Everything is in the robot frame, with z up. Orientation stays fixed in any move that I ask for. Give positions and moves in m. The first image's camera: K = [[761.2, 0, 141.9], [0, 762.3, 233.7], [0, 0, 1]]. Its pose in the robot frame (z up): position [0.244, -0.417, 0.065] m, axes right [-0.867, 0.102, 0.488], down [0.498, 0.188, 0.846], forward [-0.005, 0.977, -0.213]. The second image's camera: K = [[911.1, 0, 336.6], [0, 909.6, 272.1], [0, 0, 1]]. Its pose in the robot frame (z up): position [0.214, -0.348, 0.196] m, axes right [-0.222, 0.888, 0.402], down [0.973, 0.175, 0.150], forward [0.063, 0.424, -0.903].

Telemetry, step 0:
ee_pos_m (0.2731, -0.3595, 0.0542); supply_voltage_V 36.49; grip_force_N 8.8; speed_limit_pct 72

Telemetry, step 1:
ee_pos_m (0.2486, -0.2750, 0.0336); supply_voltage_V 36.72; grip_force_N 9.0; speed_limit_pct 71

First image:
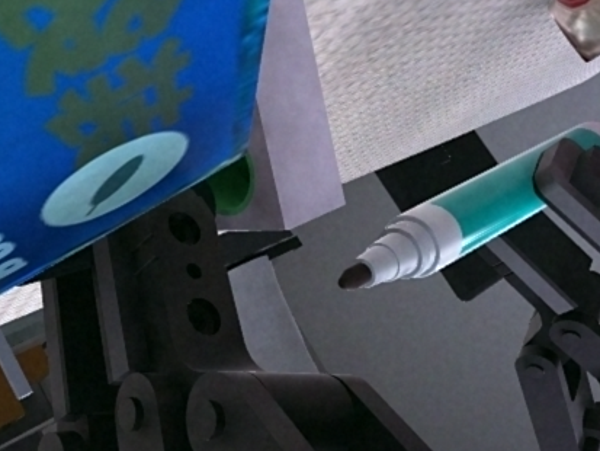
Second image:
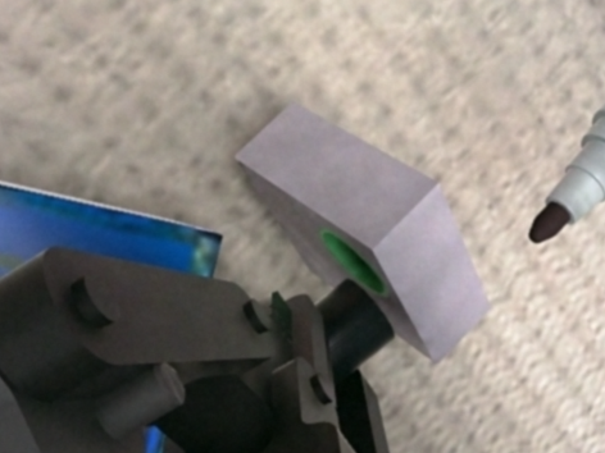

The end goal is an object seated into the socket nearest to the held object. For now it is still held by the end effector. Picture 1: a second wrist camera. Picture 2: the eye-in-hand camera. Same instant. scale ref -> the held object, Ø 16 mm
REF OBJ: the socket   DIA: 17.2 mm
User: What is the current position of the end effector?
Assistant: (0.2486, -0.2750, 0.0336)
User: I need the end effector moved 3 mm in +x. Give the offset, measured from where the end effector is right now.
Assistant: (0.0030, 0.0000, 0.0000)
